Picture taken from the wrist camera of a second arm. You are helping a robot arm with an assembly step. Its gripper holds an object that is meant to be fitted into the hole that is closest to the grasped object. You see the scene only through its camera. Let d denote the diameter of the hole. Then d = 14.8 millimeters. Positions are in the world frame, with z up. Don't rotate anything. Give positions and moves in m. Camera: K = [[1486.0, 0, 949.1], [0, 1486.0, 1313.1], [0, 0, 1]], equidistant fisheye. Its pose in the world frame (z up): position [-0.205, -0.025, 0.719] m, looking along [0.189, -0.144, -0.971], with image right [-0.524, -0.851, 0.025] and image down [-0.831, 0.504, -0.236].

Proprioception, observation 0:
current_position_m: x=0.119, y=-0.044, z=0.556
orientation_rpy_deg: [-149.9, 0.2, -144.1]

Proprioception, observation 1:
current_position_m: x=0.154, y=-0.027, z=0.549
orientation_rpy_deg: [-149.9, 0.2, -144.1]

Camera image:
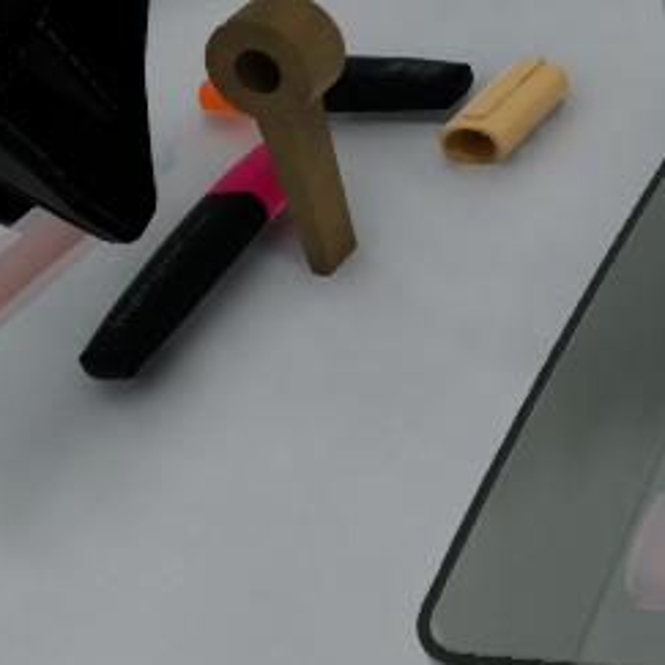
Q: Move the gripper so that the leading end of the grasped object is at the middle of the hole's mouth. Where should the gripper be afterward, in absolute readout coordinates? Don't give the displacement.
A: x=0.177, y=-0.053, z=0.546
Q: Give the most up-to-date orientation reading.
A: [-149.9, 0.2, -144.1]
